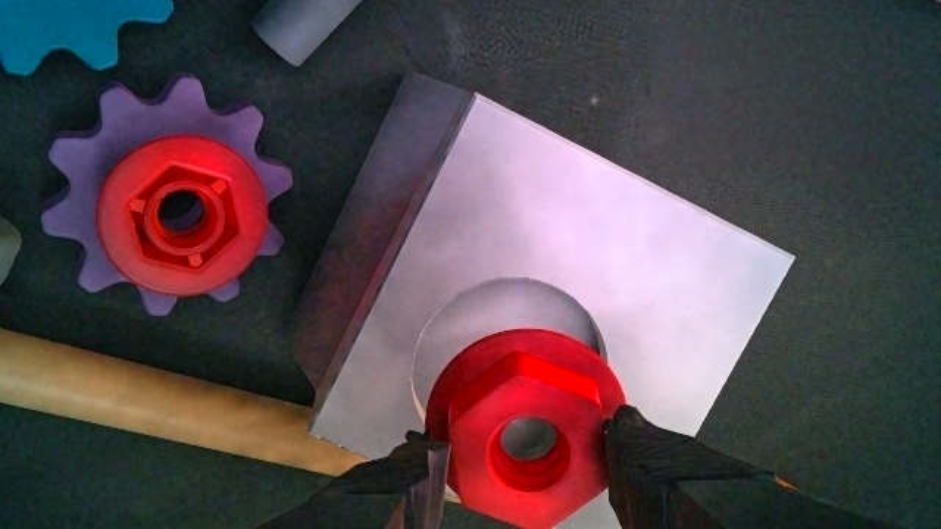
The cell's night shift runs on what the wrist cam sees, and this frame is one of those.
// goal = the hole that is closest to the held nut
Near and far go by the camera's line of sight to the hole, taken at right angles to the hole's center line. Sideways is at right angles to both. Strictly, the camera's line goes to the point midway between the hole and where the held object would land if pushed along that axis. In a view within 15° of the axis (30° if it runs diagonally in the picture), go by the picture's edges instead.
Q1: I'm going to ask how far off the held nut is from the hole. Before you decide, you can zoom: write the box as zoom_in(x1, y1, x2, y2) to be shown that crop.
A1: zoom_in(330, 149, 710, 529)
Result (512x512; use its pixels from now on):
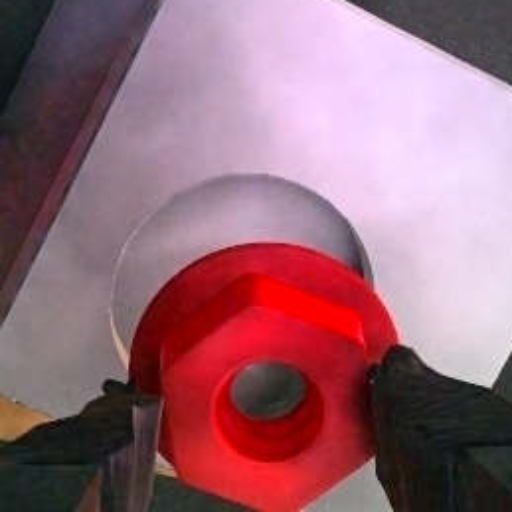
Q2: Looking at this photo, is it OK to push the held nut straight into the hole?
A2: Not yet. Swing the held nut's rear end 6 deg right, pivoting on its leading end. Then guide it straight in.
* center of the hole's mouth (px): (243, 303)
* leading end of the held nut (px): (265, 370)
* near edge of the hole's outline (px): (196, 182)
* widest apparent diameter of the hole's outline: 267 px
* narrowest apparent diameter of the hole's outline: 253 px
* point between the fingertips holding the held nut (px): (262, 391)
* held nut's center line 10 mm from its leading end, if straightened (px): (276, 400)
